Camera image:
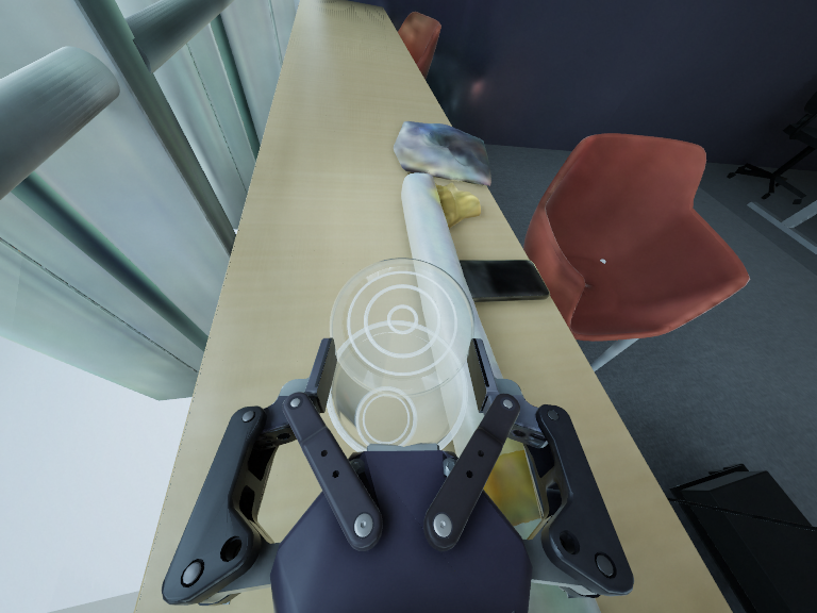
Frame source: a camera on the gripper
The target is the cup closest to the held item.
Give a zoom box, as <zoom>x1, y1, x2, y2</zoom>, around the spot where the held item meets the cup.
<zoom>210, 140, 620, 550</zoom>
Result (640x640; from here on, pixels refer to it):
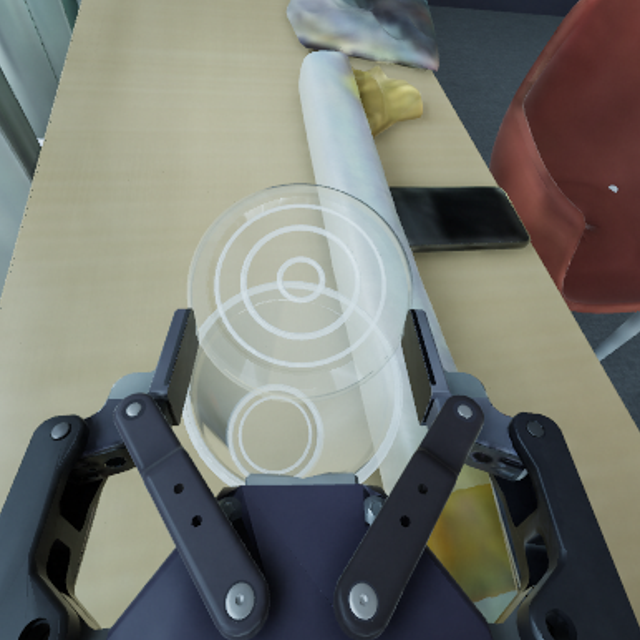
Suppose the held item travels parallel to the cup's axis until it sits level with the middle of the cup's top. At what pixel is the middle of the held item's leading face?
(296, 301)
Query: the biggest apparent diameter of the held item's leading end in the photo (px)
223 px
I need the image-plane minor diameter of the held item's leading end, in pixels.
212 px
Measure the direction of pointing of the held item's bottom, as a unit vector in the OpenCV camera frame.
[-0.03, 0.37, 0.93]
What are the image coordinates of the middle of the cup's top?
(296, 375)
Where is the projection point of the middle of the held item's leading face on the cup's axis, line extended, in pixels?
(300, 362)
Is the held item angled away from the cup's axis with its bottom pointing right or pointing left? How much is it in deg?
right, 3°
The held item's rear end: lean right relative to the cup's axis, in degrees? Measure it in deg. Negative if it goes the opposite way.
-3
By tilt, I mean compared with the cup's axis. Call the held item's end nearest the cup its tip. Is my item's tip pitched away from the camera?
Yes.
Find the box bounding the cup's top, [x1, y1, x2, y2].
[179, 279, 404, 504]
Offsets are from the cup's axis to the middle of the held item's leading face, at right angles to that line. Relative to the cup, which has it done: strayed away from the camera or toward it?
away
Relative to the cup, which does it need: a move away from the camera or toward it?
toward
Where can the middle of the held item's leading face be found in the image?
(300, 285)
